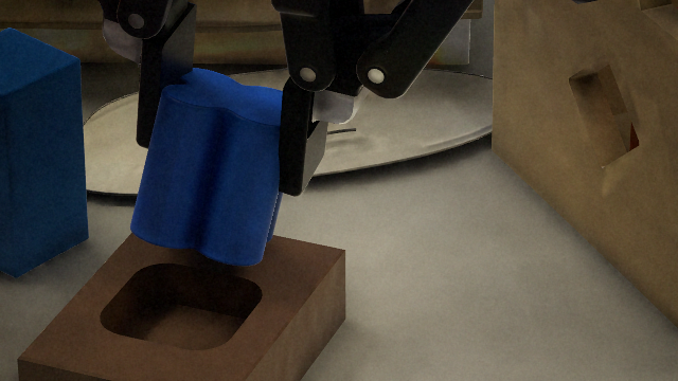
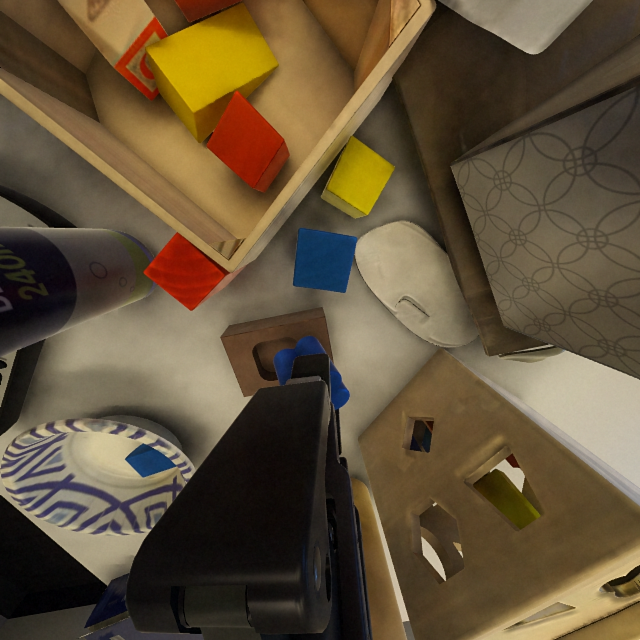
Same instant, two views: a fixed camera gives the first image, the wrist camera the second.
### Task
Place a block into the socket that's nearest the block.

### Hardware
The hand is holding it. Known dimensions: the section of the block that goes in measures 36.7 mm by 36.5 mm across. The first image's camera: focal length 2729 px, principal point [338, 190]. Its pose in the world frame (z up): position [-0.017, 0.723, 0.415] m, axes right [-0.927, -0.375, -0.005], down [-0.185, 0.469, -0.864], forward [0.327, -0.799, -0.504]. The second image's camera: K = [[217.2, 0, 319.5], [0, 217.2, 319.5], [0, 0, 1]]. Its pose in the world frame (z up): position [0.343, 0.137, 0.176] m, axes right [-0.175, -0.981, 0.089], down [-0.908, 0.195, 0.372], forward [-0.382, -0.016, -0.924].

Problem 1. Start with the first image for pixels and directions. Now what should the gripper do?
Swing the block's rear end 14° to the left and 11° toward the viewer, pivoting on its leading end. Turn it 13° clockwise, as seen from its rear end. Move the block 6.1 mm to the left and 17.8 mm toward the viewer. Then push it straight in.

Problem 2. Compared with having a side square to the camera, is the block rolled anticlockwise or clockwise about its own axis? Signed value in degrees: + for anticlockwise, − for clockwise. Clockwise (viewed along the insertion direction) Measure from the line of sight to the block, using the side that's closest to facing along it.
-6
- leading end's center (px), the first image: [201, 234]
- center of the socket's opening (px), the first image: [181, 305]
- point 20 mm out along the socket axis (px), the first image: [179, 241]
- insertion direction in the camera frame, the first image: [0.01, 0.86, 0.50]
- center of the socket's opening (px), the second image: [278, 360]
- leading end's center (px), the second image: [301, 360]
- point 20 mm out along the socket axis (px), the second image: [276, 375]
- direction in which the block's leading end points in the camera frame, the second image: [-0.37, -0.43, 0.82]
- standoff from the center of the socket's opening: 11.2 mm
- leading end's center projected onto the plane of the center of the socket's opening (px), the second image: [301, 353]
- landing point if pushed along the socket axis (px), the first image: [203, 269]
